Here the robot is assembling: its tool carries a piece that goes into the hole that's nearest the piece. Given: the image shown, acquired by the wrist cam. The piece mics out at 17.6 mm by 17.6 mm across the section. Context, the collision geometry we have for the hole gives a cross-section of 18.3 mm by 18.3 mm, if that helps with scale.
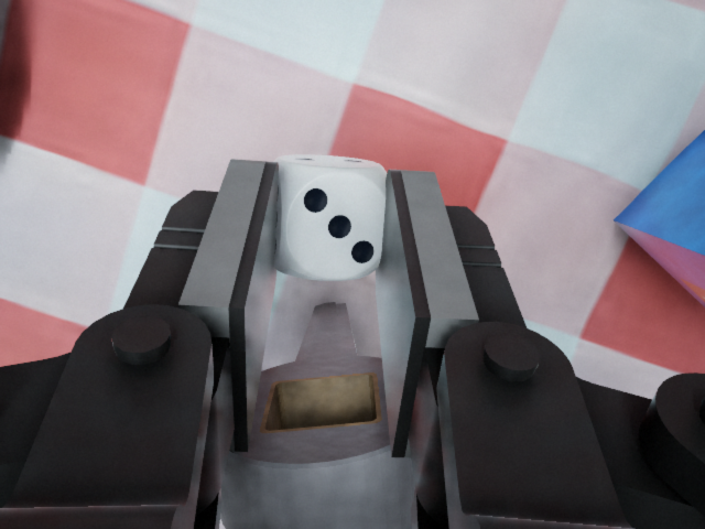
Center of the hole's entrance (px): [322, 400]
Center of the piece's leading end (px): [322, 267]
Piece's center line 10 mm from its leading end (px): [326, 207]
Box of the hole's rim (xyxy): [263, 374, 377, 431]
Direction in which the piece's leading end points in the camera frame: [-0.07, 0.96, 0.26]
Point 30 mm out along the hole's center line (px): [302, 232]
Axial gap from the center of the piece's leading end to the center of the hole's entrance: 23.8 mm
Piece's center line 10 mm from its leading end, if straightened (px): [316, 207]
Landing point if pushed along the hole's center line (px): [337, 398]
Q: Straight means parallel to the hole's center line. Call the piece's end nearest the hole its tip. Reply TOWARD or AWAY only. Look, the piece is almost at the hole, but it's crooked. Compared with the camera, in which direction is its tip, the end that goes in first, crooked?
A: AWAY
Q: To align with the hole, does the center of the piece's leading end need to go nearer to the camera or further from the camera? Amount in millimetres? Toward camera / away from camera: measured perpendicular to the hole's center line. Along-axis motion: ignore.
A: 0.0 mm
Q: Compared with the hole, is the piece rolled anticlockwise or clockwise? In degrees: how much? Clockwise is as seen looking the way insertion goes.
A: 15° anticlockwise
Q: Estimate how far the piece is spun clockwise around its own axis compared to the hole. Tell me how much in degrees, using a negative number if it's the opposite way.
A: -15
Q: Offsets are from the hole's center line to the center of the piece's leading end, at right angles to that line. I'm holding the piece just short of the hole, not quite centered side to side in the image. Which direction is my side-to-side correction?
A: Leftward.
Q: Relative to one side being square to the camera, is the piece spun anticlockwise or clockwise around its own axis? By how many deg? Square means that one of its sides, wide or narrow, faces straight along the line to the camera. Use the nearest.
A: 14° anticlockwise
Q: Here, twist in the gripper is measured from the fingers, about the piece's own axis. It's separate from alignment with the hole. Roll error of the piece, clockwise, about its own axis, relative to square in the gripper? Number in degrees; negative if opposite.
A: -13
